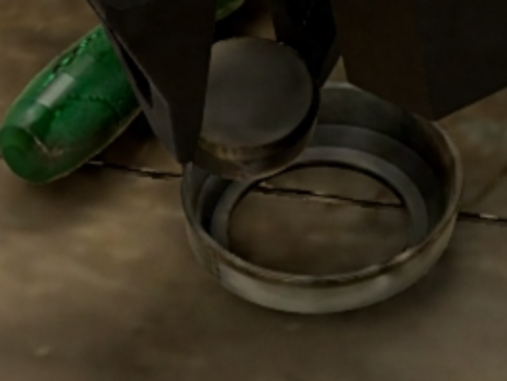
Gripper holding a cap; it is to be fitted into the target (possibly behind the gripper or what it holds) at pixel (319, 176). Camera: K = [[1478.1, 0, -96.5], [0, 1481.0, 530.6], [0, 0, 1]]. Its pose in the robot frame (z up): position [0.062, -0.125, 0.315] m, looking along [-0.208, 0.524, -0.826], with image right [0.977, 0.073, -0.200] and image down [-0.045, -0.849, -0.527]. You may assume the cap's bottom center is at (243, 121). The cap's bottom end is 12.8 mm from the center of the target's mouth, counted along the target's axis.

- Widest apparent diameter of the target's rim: 266 px
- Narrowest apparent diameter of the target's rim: 186 px
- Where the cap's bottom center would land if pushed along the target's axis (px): (244, 162)
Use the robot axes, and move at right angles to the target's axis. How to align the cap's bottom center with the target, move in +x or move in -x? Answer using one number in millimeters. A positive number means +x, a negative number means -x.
+16.6
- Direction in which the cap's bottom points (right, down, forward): [0.15, 0.33, 0.93]
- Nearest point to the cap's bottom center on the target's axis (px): (321, 134)
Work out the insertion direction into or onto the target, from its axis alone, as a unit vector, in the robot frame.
[0.00, 0.00, -1.00]
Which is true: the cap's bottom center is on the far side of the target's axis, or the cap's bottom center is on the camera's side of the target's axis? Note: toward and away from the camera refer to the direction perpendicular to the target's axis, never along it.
Far side
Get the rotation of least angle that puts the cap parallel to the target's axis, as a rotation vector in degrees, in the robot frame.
[-13, -3, 0]
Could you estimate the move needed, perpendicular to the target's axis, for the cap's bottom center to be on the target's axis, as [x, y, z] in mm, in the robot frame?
[16.6, -6.5, 0.0]
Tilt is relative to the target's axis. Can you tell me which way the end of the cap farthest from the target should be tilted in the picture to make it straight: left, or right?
Left
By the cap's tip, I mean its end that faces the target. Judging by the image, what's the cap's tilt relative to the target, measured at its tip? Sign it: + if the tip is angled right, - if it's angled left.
-4°
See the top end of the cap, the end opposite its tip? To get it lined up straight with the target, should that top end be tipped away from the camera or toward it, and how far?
Away from the camera, 13 degrees.
